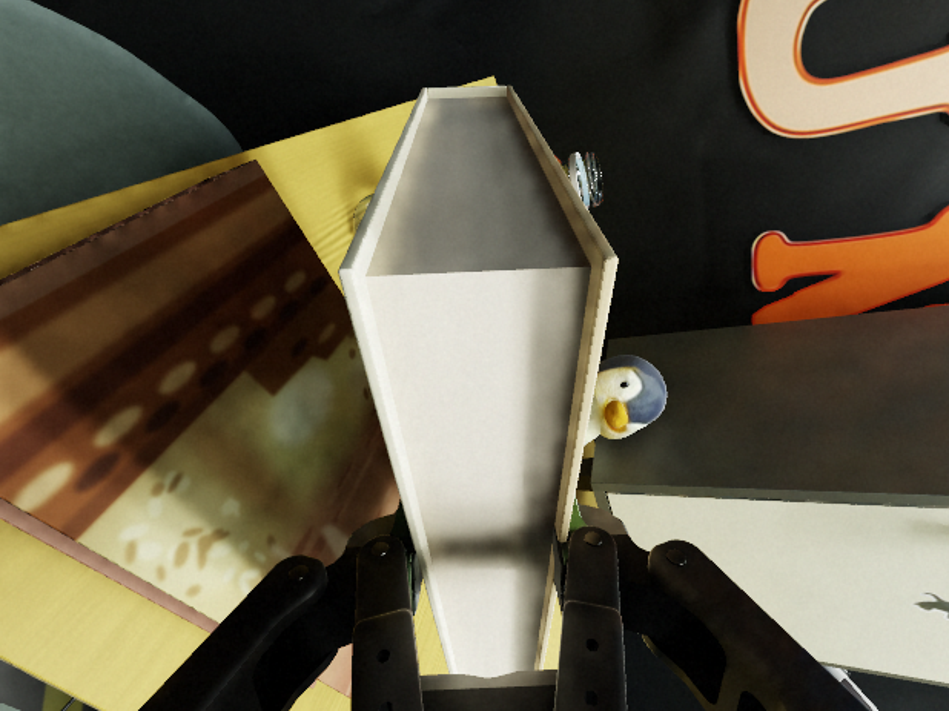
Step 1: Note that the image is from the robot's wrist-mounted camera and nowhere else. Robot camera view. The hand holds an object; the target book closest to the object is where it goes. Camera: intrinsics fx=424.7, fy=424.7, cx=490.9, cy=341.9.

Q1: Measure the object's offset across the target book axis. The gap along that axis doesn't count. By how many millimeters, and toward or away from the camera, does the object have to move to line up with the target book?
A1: 8.7 mm away from the camera.
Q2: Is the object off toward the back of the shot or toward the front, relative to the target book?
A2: Toward the front
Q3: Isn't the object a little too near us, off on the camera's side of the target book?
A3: Yes
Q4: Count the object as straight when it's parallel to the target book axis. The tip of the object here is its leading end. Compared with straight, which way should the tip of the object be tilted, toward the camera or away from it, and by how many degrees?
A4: Away from the camera, 26°
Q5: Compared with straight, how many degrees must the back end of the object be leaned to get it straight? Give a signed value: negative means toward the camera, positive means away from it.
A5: -26°
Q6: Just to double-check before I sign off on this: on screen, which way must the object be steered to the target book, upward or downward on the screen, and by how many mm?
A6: Downward, 17.0 mm
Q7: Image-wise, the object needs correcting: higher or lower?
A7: Lower
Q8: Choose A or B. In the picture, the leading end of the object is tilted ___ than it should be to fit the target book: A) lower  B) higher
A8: A
